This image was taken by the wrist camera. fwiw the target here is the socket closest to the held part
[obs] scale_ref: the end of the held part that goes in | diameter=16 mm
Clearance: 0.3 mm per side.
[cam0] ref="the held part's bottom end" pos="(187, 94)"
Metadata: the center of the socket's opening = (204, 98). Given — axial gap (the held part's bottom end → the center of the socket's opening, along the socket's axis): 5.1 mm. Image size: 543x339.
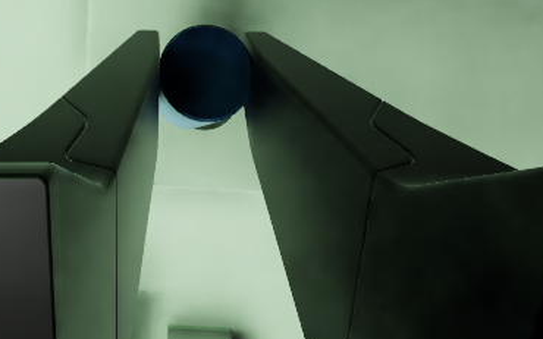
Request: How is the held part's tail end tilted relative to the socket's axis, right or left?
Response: Right
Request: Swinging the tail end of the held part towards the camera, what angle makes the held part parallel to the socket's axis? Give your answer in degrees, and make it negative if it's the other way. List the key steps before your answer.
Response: Leading end at (187, 94)
30 mm back along its center line: (197, 82)
If it were straight, that would be at (188, 149)
The difference has a component of 61.0 px towards the camera
At about 4.96 px/mm, that's 61.0 / 4.96 = 12.3 mm
Its tail end leans asin(12.3 / 30) = 24° that way, so its leading end points away from the camera
Final answer: -24
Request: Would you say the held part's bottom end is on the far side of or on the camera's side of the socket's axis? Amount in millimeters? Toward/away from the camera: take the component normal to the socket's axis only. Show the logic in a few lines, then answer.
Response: Leading end at (187, 94), socket at (204, 98)
Gap along the axis ≈ 5.1 mm
Pushed straight in, it lands at (187, 87)
Its miss has a component of 11.2 px towards the camera
Scale that way ≈ 3.8 px/mm
Offset = 11.2 / 3.8 = 2.9 mm
Final answer: Camera's side, 2.9 mm
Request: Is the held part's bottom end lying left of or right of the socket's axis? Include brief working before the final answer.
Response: Leading end at (187, 94), socket at (204, 98)
Gap along the axis ≈ 5.1 mm
Pushed straight in, it lands at (187, 87)
Its miss has a component of 16.6 px left
Scale that way ≈ 3.9 px/mm
Offset = 16.6 / 3.9 = 4.3 mm
Final answer: Left
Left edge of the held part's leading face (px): (155, 96)
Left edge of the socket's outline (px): (171, 100)
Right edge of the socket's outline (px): (237, 96)
